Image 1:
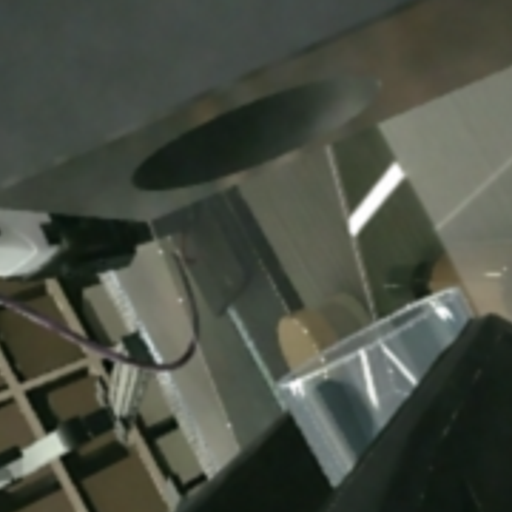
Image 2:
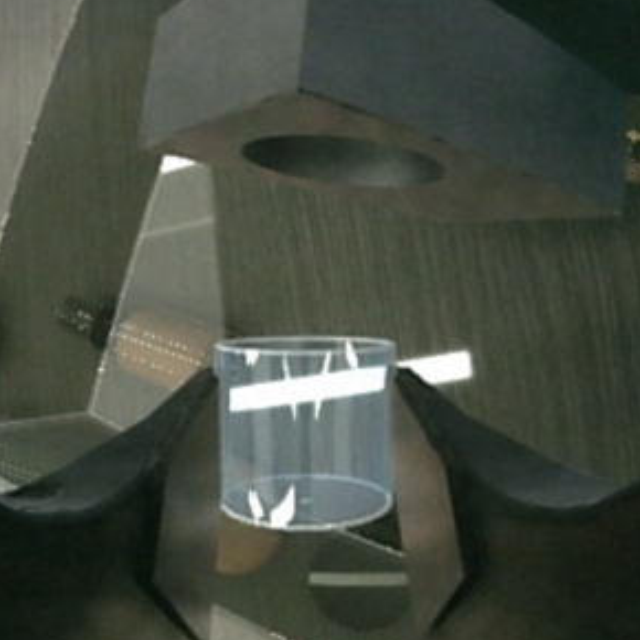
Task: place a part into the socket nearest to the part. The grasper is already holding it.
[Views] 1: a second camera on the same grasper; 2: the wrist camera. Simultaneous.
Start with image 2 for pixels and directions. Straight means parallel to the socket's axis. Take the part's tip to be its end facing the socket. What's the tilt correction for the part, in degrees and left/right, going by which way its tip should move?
7° right

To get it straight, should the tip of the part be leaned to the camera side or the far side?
Lean it 2° to the far side.

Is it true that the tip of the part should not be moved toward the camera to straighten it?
Yes

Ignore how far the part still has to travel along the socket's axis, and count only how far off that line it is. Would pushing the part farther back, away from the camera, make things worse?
Yes

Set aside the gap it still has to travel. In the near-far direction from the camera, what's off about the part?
It's too far from the camera.

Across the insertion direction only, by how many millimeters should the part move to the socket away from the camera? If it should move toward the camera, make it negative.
-10.4 mm

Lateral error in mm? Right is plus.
-3.8 mm
